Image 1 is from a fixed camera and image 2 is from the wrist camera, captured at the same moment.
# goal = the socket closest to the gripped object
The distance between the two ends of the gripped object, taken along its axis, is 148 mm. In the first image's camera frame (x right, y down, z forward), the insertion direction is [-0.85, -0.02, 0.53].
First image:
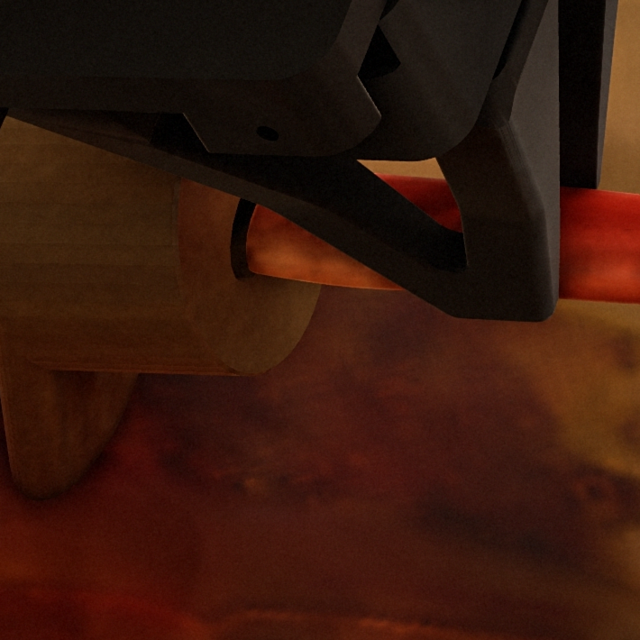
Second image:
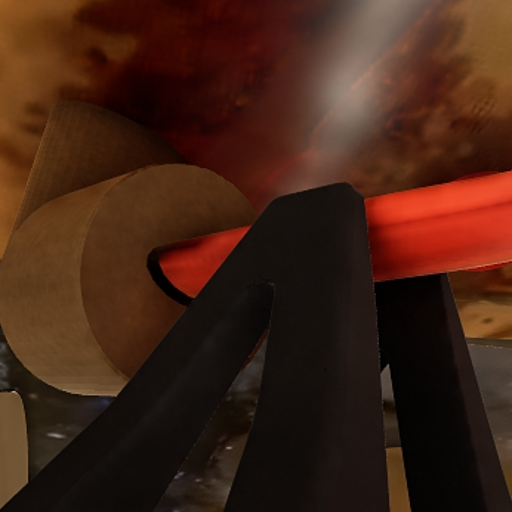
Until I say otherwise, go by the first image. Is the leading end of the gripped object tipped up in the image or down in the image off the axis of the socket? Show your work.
Leading end at (260, 221)
30 mm back along its center line: (470, 236)
If it were straight, that would be at (469, 224)
The difference has a component of 12.7 px down in the image
At about 8.01 px/mm, that's 12.7 / 8.01 = 1.6 mm
Its tail end leans asin(1.6 / 30) = 3° that way, so its leading end points up in the image
So: up
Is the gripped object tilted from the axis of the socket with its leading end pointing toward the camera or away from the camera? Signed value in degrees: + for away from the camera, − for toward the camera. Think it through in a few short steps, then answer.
Leading end at (260, 221)
30 mm back along its center line: (470, 236)
If it were straight, that would be at (469, 224)
The difference has a component of 1.5 px away from the camera
At about 3.67 px/mm, that's 1.5 / 3.67 = 0.4 mm
Its tail end leans asin(0.4 / 30) = 1° that way, so its leading end points toward the camera
So: -1
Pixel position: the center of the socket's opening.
(255, 221)
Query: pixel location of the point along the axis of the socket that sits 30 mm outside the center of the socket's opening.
(463, 224)
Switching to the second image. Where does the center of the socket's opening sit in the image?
(189, 276)
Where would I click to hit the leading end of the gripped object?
(191, 275)
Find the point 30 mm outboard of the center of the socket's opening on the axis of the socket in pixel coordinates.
(313, 257)
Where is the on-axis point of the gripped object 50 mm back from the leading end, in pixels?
(439, 230)
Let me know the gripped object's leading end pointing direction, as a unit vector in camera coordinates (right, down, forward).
[-0.77, 0.18, 0.61]
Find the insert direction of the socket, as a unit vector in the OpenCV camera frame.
[-0.74, 0.17, 0.66]
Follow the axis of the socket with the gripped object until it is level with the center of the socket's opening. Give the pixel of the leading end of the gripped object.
(189, 275)
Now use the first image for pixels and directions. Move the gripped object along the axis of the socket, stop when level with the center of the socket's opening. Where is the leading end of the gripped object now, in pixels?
(256, 221)
